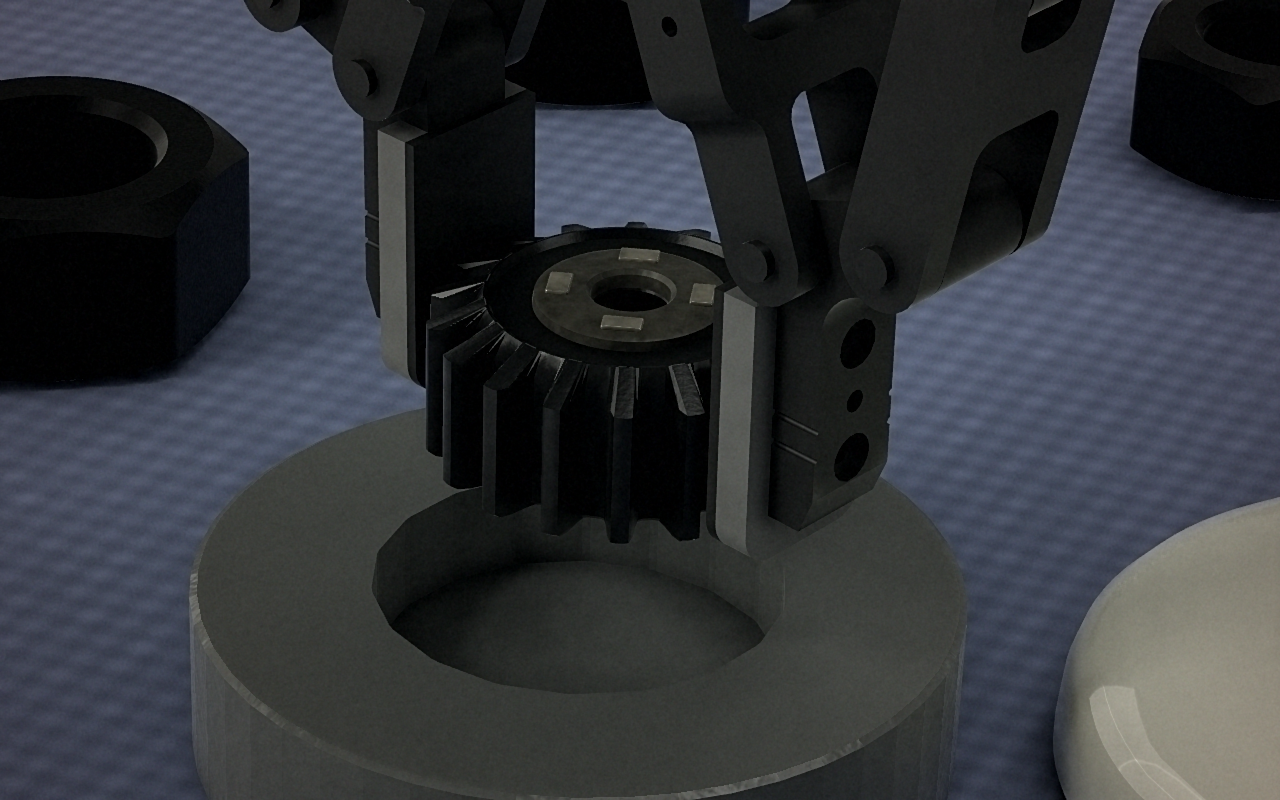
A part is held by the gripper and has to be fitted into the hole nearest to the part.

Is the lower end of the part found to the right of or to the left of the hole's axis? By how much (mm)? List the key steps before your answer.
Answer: Lower end at (626, 442), hole at (579, 579)
Gap along the axis ≈ 18.1 mm
Pushed straight in, it lands at (621, 561)
Its miss has a component of 41.9 px to the right
Scale that way ≈ 7.61 px/mm
Offset = 41.9 / 7.61 = 5.5 mm
Answer: 5.5 mm right

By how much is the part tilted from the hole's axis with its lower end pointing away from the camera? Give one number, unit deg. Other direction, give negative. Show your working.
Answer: If it were straight, the part would be seen about 60° from end-on
It's seen about 60° from end-on
Its top leans 60 - 60 = 0°
Answer: 0

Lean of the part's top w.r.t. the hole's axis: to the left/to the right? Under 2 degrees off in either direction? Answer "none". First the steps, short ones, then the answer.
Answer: Lower end at (626, 442)
20 mm back along its center line: (630, 307)
If it were straight, that would be at (631, 306)
The difference has a component of 0.5 px to the left
At about 7.85 px/mm, that's 0.5 / 7.85 = 0.1 mm
Its top leans asin(0.1 / 20) = 0° that way
Answer: none

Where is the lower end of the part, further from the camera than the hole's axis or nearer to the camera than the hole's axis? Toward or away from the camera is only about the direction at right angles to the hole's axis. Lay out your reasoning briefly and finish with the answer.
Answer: Lower end at (626, 442), hole at (579, 579)
Gap along the axis ≈ 18.1 mm
Pushed straight in, it lands at (621, 561)
Its miss has a component of 19.4 px further from the camera
Scale that way ≈ 4.0 px/mm
Offset = 19.4 / 4.0 = 4.8 mm
Answer: further

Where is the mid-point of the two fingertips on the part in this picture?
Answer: (616, 415)

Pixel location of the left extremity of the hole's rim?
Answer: (371, 572)

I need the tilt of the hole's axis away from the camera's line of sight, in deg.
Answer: 58

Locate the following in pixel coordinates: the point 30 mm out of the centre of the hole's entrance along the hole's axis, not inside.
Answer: (585, 379)

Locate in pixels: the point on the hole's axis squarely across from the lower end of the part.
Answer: (583, 460)

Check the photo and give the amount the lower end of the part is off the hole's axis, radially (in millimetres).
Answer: 7.3
